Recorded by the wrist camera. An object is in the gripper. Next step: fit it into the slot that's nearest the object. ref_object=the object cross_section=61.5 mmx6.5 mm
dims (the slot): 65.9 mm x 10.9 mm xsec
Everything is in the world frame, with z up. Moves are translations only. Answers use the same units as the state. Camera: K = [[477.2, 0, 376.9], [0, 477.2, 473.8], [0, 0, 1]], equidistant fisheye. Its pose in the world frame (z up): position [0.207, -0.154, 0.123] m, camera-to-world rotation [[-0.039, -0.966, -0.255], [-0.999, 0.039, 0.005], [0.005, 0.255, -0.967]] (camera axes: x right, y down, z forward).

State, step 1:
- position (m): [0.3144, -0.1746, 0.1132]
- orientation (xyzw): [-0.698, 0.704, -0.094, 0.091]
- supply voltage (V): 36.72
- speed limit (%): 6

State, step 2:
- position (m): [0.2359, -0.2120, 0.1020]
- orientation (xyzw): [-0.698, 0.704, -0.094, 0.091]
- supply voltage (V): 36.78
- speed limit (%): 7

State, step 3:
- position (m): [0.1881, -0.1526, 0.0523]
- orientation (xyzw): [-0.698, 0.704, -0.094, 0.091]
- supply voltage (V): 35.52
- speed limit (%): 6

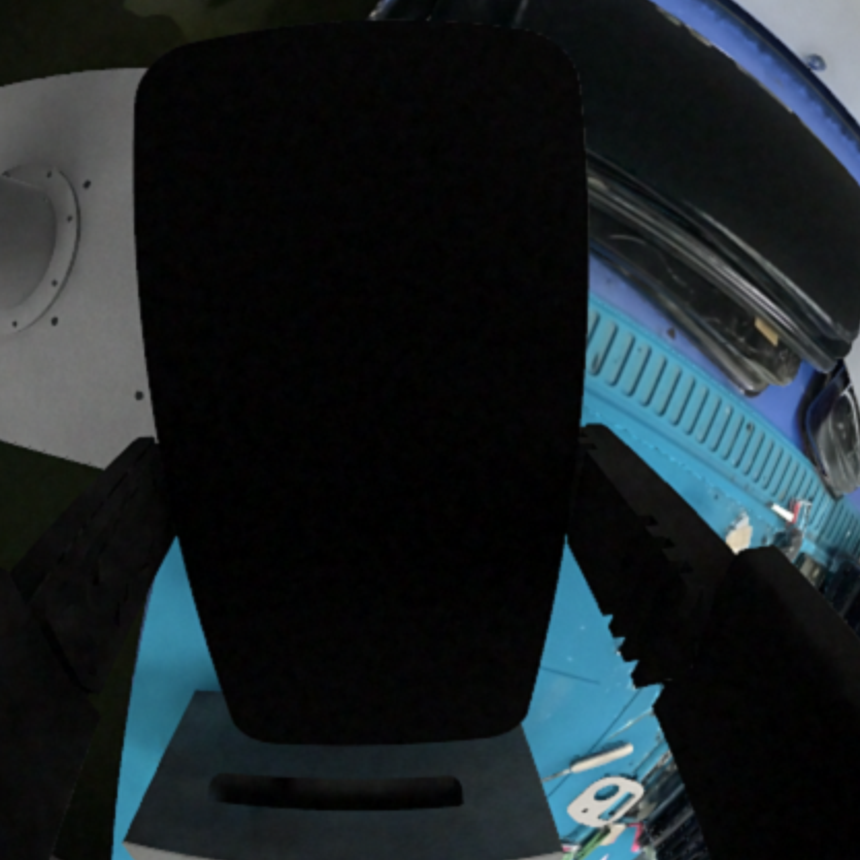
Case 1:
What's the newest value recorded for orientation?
[-0.698, 0.704, -0.094, 0.091]
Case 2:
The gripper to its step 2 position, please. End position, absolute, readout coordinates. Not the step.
[0.2359, -0.2120, 0.1020]
